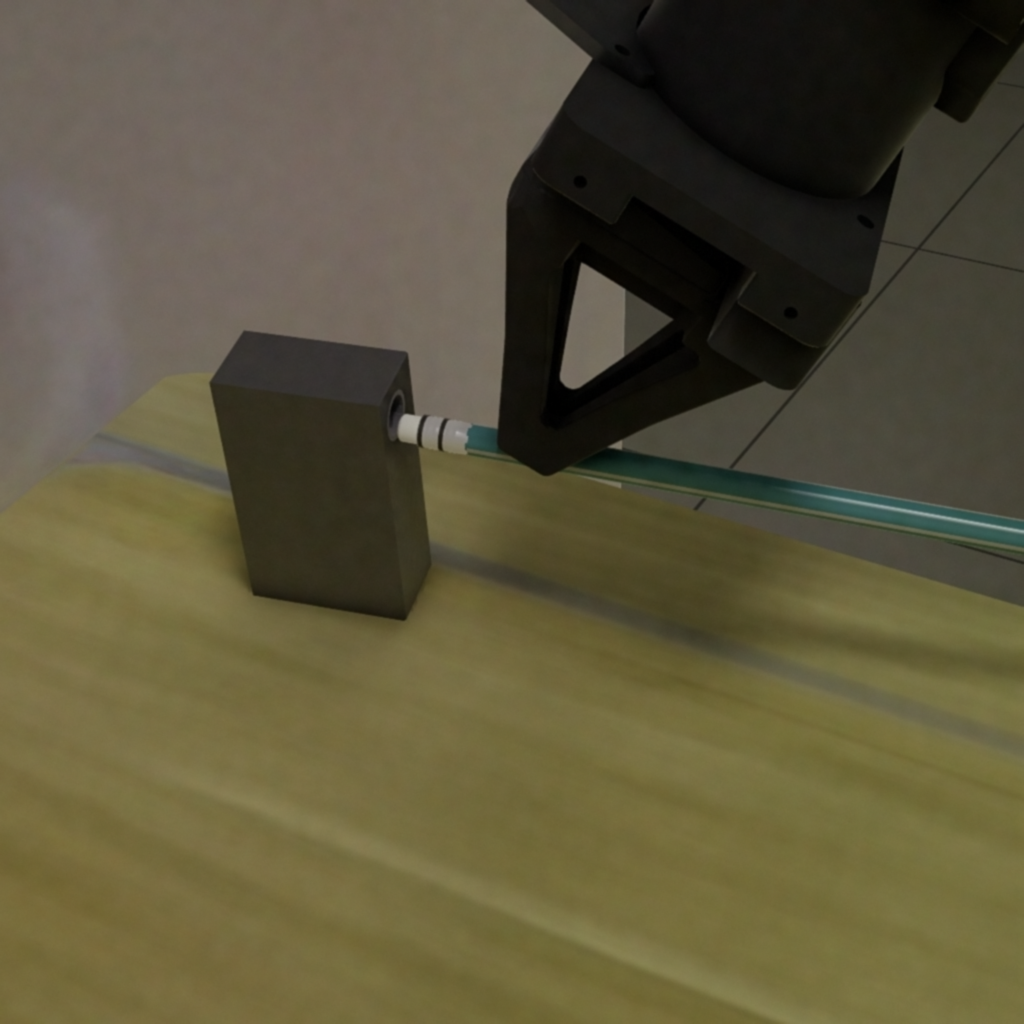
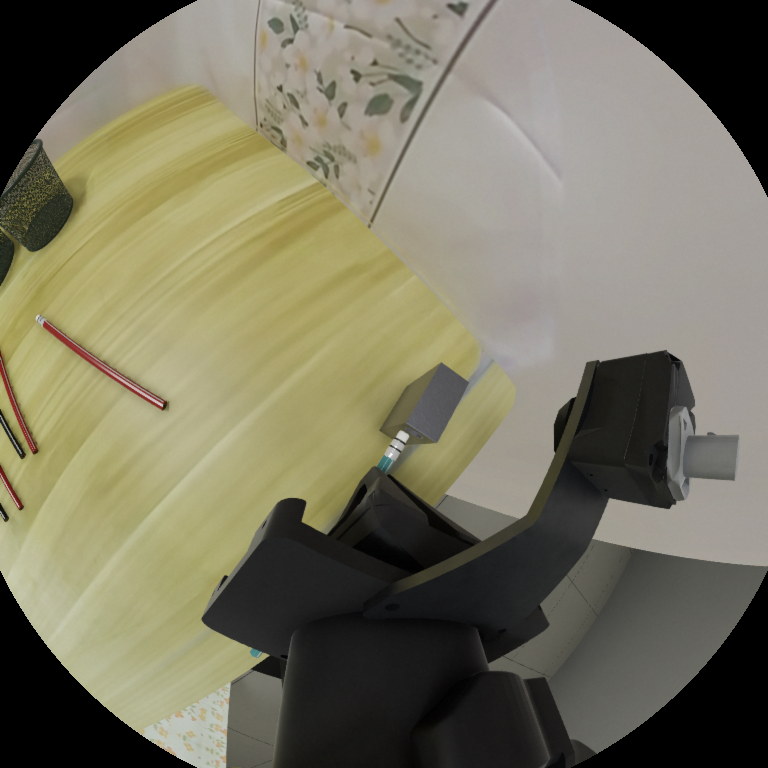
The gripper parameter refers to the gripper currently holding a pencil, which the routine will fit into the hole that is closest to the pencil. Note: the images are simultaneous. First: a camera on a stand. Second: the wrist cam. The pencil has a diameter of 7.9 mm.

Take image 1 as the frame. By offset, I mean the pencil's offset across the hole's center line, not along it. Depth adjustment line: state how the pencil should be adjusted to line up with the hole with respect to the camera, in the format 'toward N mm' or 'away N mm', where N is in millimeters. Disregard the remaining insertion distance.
away 4.3 mm
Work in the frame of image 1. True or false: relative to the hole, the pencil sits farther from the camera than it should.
False
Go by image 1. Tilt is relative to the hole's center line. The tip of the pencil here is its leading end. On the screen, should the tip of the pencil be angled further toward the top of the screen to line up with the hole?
No
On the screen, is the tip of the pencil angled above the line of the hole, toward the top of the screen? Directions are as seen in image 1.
Yes
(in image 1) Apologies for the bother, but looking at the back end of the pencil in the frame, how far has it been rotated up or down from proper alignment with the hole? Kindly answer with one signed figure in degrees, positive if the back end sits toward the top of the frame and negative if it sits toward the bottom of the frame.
-1.9°
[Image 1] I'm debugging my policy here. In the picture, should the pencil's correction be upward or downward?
Upward
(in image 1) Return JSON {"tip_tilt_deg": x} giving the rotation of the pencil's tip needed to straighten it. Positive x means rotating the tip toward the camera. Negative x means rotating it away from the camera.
{"tip_tilt_deg": -1.8}
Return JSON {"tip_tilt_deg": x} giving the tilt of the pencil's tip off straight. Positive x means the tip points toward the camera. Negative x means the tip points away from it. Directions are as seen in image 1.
{"tip_tilt_deg": 1.8}
